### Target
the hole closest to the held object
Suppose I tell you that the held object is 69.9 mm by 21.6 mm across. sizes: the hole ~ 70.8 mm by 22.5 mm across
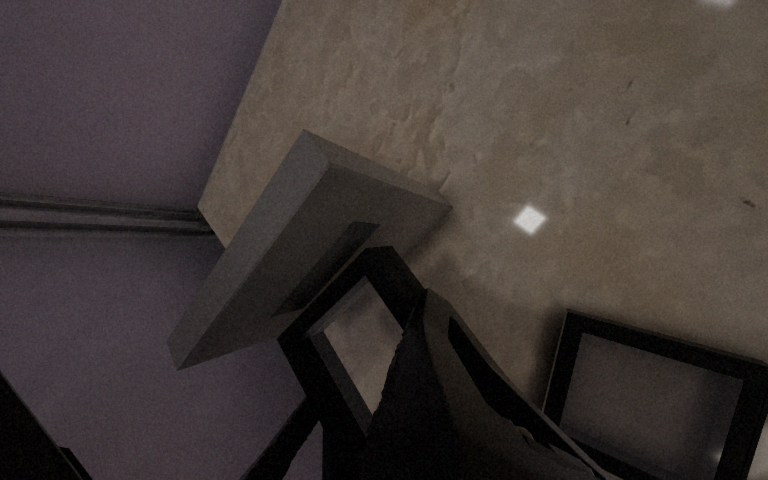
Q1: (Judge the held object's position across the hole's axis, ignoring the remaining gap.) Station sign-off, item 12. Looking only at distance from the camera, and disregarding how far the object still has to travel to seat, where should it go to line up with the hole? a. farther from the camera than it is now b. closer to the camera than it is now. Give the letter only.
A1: a
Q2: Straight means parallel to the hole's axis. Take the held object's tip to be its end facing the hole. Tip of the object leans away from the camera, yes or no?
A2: No
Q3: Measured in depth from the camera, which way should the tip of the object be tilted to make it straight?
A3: Away from the camera
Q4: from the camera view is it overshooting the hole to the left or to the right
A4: to the left
